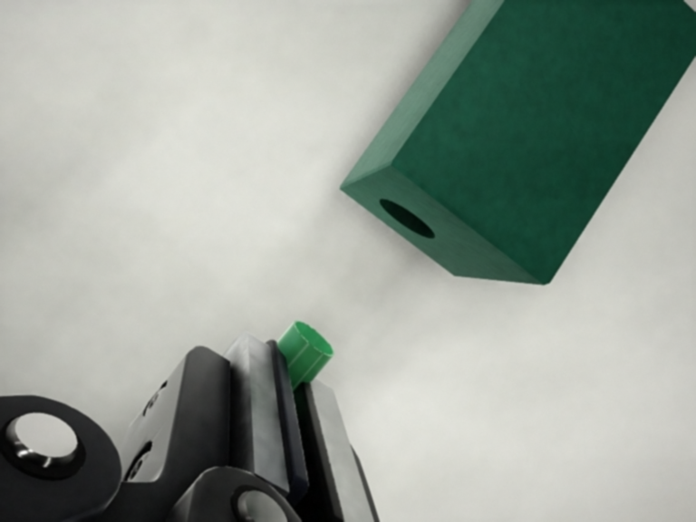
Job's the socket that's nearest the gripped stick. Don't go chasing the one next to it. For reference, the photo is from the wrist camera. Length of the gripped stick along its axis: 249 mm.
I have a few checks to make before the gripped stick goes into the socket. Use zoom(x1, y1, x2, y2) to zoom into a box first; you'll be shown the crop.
zoom(260, 120, 520, 380)
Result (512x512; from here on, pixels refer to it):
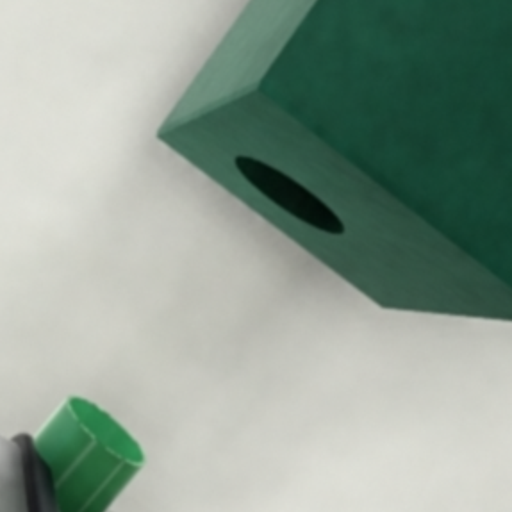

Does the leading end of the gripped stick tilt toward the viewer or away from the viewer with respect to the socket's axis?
Toward

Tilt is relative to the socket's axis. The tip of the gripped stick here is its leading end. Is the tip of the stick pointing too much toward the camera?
Yes

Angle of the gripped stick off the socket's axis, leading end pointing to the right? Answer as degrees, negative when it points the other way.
6

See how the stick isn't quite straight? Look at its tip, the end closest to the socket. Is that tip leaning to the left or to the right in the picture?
Right

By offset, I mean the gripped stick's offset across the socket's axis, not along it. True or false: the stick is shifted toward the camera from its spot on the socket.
False

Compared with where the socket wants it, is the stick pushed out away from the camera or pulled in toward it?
Pushed out

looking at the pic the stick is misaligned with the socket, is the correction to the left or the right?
to the right

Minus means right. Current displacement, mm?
1.3 mm
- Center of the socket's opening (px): (289, 195)
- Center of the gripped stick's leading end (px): (106, 430)
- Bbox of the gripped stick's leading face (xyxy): [66, 395, 146, 466]
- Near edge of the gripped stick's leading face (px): (96, 441)
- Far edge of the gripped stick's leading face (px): (115, 419)
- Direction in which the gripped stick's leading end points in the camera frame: [0.64, -0.75, -0.14]
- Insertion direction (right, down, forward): [0.57, -0.82, 0.12]
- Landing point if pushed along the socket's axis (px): (271, 191)
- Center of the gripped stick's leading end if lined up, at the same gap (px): (120, 440)
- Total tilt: 16°
